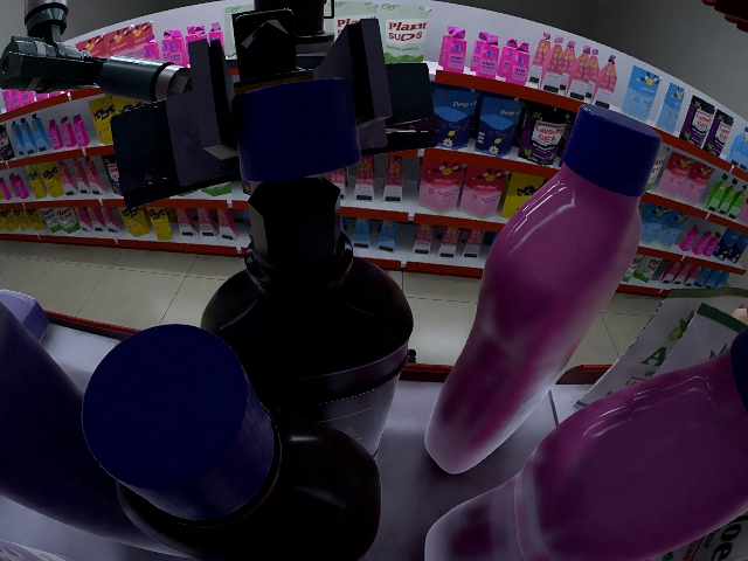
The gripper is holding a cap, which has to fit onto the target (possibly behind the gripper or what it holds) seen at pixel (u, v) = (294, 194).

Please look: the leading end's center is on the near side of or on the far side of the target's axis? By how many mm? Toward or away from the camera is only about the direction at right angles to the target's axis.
1 mm to the far side

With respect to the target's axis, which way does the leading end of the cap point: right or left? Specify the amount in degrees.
6° right

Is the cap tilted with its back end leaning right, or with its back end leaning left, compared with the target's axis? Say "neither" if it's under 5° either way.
left

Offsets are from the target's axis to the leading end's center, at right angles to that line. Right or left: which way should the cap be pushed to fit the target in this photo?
It should be pushed to the left.

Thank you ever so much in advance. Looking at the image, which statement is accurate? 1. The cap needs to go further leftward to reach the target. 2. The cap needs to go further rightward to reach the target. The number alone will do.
1

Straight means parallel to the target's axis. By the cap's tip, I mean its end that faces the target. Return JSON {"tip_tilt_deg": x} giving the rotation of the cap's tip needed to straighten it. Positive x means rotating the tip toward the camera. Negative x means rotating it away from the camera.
{"tip_tilt_deg": -16}

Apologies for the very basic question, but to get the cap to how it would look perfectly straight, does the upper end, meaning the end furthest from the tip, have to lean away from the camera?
No

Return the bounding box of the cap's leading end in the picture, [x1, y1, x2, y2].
[241, 153, 361, 182]

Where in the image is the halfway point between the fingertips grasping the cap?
(290, 75)

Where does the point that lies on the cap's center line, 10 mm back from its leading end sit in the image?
(295, 124)

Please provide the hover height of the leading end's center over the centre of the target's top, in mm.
7

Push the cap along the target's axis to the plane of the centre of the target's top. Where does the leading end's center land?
(302, 192)
